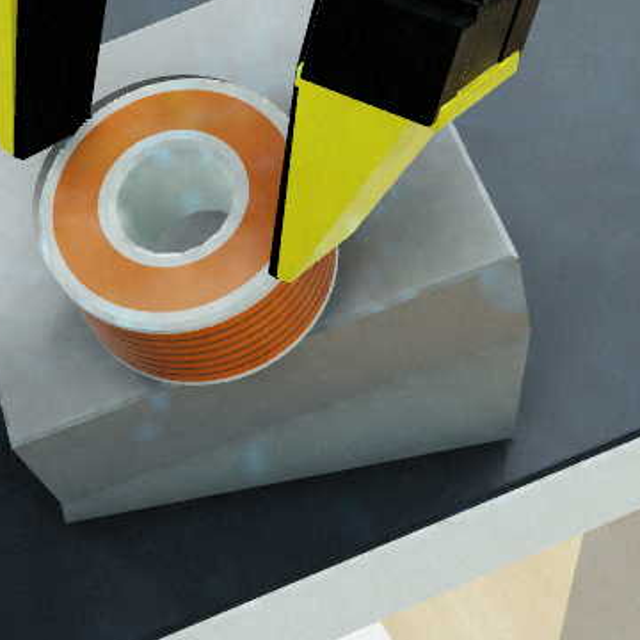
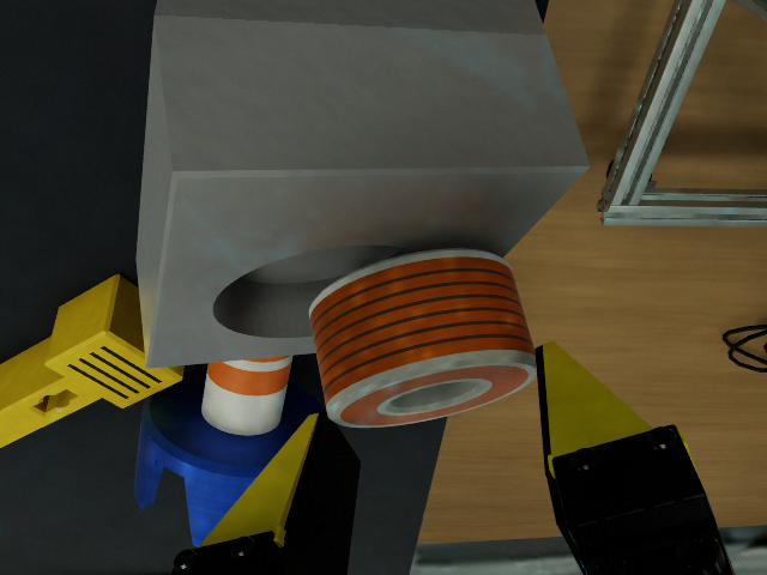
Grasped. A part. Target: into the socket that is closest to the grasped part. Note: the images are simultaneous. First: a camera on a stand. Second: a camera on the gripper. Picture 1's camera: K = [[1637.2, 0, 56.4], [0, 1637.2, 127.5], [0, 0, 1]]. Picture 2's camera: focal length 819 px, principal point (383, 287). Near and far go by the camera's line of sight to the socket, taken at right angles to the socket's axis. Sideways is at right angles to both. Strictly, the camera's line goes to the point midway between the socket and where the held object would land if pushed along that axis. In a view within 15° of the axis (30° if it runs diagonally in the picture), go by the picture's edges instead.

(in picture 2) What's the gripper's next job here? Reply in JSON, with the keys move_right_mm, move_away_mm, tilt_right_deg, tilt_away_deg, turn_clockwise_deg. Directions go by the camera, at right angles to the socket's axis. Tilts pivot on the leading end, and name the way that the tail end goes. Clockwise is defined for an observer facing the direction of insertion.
{"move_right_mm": -17.2, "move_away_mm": -3.3, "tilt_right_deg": 0, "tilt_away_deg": 0, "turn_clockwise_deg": 0}
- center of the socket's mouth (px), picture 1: (163, 191)
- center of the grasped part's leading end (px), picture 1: (206, 262)
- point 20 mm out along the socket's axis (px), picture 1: (133, 132)
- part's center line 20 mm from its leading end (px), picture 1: (177, 207)
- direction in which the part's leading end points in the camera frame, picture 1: [0.30, 0.50, 0.81]
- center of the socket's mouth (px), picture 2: (328, 296)
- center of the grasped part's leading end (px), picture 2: (409, 292)
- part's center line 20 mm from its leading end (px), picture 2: (430, 382)
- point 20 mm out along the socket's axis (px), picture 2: (344, 387)
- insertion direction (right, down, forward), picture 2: [-0.20, -0.91, 0.36]
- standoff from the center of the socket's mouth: 1.7 mm
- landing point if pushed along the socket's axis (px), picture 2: (408, 285)
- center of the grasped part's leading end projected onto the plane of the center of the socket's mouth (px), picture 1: (208, 267)
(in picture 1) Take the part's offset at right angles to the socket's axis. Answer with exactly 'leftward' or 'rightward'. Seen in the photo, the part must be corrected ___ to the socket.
leftward
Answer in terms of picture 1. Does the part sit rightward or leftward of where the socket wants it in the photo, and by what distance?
Rightward, 1.0 mm
